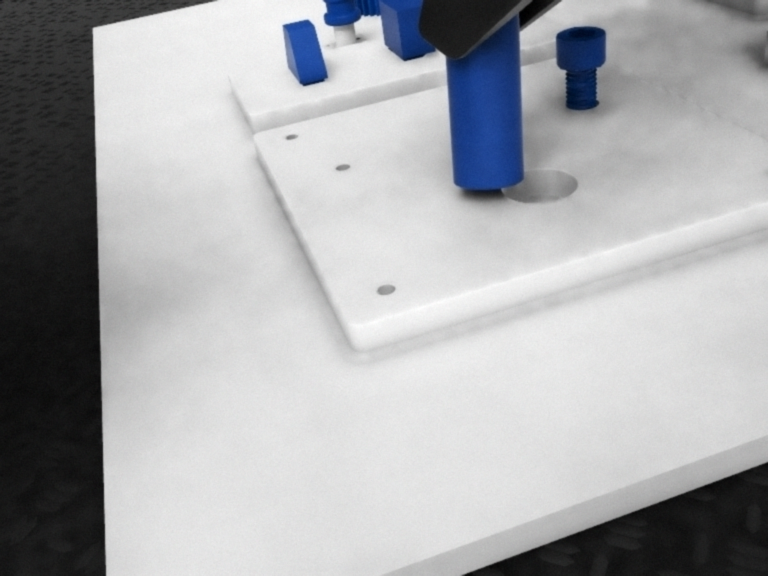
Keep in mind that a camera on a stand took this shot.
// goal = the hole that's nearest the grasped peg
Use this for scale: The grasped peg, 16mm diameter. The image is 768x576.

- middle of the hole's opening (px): (539, 185)
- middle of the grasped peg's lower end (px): (488, 181)
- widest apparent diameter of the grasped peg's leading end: 70 px
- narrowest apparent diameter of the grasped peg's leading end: 17 px
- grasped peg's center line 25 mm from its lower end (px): (483, 68)
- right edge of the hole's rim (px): (577, 182)
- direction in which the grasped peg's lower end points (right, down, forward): [0.09, 0.93, 0.35]
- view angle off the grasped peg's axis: 76°
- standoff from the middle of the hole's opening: 0.0035 m
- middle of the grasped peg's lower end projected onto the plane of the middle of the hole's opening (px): (489, 195)
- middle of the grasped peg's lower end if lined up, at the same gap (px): (538, 171)

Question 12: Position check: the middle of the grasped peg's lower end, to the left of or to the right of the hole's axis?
left

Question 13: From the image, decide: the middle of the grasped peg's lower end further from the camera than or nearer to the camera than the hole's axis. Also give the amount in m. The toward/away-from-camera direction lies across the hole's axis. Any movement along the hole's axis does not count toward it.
nearer, 0.0032 m

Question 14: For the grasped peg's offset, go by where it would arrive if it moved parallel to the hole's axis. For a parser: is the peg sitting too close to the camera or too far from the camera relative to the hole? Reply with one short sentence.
It is too close to the camera.

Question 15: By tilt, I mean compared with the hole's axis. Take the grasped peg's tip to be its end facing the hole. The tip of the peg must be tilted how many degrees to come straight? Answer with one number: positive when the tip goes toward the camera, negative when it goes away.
-13°

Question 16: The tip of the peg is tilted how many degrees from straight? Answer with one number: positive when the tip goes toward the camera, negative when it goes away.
+13°

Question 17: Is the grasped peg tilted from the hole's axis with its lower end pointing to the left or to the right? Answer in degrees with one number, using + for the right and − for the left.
-1
